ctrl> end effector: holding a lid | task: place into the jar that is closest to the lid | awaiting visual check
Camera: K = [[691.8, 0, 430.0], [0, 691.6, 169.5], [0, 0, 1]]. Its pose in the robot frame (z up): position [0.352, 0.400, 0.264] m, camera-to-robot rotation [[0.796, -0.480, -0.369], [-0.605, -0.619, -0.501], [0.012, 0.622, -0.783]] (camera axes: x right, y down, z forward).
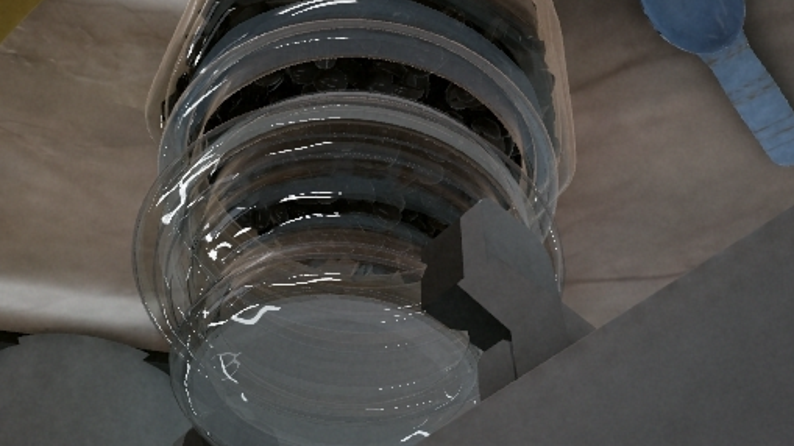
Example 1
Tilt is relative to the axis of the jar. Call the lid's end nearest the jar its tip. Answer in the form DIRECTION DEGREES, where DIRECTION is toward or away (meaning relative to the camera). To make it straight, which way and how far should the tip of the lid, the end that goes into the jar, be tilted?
toward 5
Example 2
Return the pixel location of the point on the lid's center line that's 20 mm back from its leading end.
[350, 296]
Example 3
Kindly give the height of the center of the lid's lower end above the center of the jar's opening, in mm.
4
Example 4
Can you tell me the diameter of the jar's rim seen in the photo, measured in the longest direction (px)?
358
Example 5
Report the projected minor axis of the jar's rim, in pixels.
265
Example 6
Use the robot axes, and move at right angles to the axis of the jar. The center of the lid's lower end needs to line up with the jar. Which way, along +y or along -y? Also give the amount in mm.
3 mm +y
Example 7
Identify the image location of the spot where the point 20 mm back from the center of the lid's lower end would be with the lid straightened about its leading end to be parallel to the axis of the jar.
[351, 301]
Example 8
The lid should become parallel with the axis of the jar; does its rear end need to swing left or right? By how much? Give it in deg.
1° right
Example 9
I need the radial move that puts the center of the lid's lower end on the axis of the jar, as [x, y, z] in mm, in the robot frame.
[3.1, 3.1, 0.0]
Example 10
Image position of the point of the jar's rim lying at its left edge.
[179, 195]
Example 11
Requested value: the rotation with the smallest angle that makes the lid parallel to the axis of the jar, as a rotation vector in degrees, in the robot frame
[4, -3, 0]
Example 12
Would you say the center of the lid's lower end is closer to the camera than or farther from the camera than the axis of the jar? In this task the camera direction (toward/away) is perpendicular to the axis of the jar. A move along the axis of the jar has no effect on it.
Farther
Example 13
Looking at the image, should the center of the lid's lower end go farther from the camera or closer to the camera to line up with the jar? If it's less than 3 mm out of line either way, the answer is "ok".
Closer
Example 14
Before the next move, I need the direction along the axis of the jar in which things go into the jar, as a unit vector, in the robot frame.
[0.00, 0.00, -1.00]
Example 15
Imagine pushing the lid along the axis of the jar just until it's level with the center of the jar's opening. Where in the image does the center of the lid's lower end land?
[358, 225]
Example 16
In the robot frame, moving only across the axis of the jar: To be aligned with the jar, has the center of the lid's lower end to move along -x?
No
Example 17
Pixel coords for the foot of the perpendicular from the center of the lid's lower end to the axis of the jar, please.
[359, 224]
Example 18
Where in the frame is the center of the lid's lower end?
[357, 237]
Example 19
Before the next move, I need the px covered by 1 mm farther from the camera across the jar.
3.1
